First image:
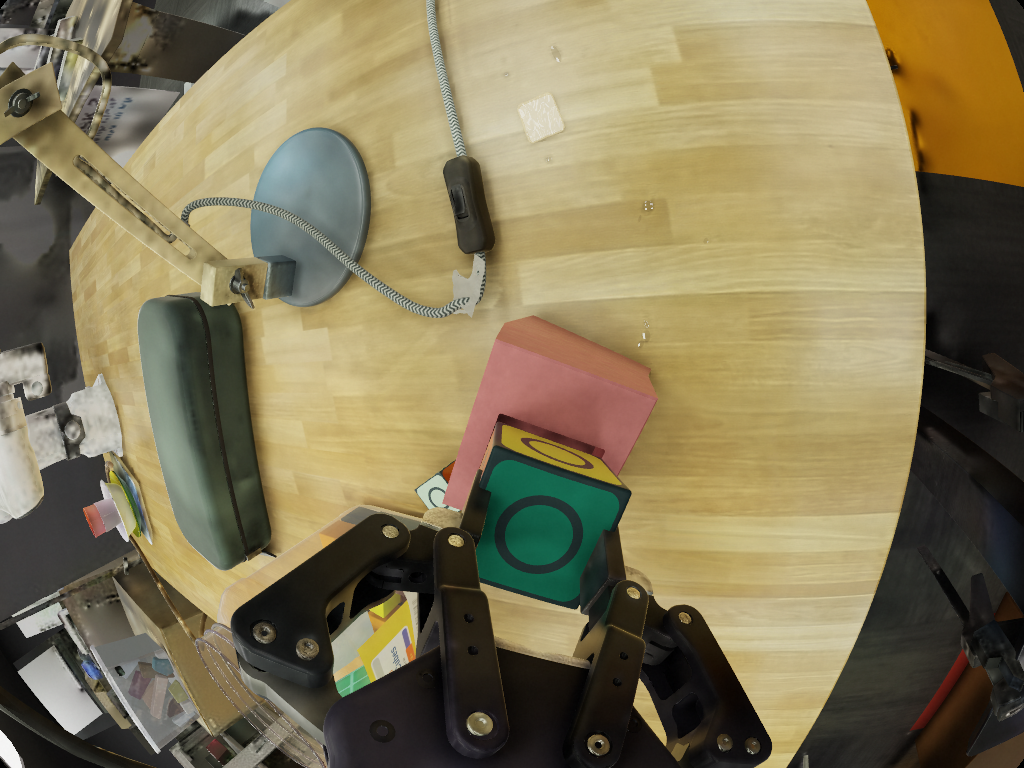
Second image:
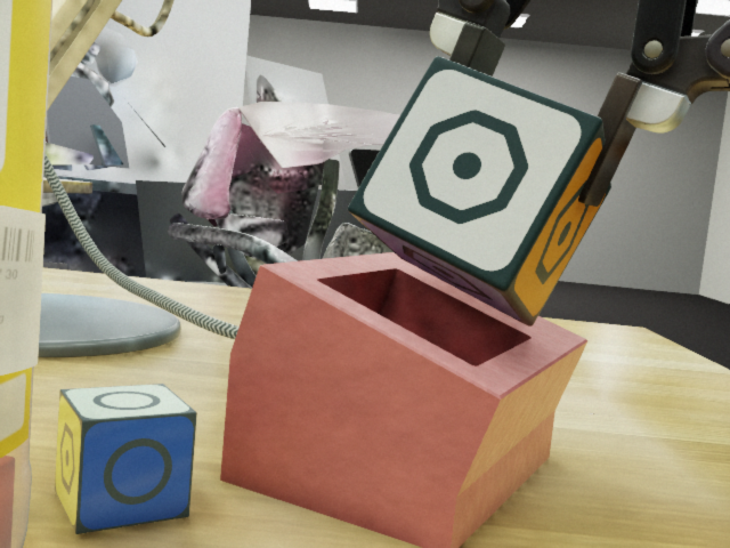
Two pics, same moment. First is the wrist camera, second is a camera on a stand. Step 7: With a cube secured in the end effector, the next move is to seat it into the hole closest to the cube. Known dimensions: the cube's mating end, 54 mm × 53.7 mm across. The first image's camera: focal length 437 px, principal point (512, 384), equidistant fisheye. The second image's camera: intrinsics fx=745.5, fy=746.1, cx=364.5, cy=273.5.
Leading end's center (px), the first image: (531, 490)
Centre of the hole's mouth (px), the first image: (534, 476)
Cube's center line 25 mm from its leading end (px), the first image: (534, 508)
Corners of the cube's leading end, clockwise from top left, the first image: (497, 420), (602, 457), (562, 553), (460, 520)
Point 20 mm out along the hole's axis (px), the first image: (530, 499)
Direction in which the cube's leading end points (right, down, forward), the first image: [-0.01, -0.06, 1.00]
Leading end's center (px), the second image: (443, 272)
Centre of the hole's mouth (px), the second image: (429, 310)
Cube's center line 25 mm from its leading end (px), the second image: (483, 202)
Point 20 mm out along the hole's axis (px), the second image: (453, 252)
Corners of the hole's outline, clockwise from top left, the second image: (314, 279), (396, 268), (533, 337), (475, 367)
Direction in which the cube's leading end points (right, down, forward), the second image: [-0.50, 0.86, -0.05]
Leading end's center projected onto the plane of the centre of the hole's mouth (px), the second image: (428, 309)
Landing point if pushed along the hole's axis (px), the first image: (533, 475)

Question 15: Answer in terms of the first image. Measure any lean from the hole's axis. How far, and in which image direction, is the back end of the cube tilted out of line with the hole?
6° to the right

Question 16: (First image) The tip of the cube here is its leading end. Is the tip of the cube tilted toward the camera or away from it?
away
